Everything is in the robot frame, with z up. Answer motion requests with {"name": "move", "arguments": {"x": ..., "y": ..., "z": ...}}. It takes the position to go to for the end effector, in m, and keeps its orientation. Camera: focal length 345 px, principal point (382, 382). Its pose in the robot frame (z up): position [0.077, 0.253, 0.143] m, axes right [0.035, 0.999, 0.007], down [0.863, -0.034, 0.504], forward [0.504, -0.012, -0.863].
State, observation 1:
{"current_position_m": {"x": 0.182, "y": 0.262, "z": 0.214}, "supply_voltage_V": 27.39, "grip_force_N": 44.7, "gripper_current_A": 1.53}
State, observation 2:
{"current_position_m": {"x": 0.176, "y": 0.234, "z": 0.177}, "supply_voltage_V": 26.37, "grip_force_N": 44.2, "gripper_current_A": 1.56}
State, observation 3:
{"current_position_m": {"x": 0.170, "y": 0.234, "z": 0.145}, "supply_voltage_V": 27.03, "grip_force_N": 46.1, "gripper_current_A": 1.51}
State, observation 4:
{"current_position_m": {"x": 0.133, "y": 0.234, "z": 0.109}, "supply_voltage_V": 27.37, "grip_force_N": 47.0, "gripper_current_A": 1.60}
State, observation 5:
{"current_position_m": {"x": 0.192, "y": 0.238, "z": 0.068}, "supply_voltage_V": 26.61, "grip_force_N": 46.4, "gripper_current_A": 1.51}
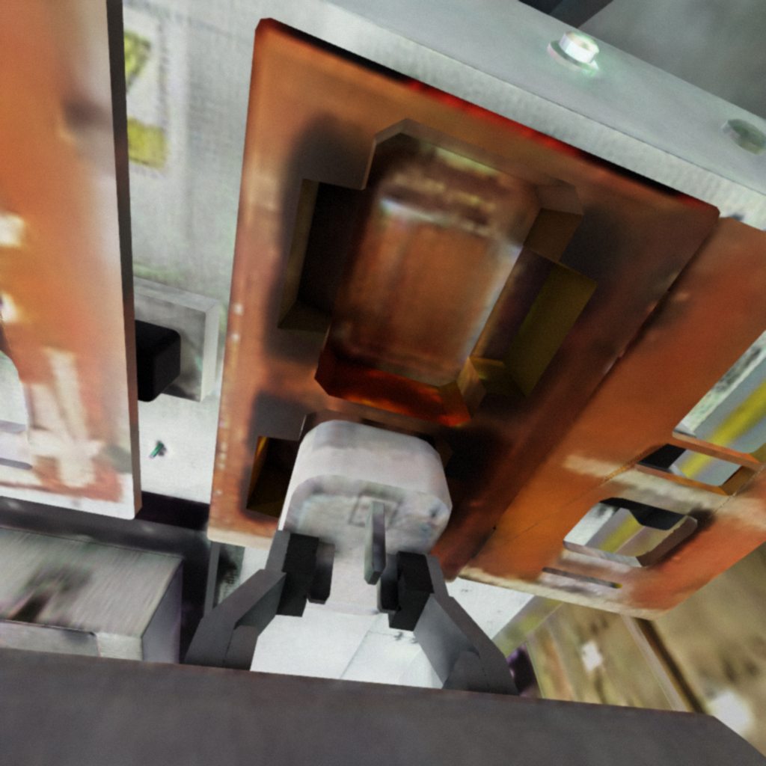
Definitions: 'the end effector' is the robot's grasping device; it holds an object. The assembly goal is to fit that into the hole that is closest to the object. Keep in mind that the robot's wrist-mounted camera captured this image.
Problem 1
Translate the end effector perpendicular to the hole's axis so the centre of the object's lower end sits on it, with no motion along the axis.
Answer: {"name": "move", "arguments": {"x": 0.195, "y": 0.238, "z": 0.068}}
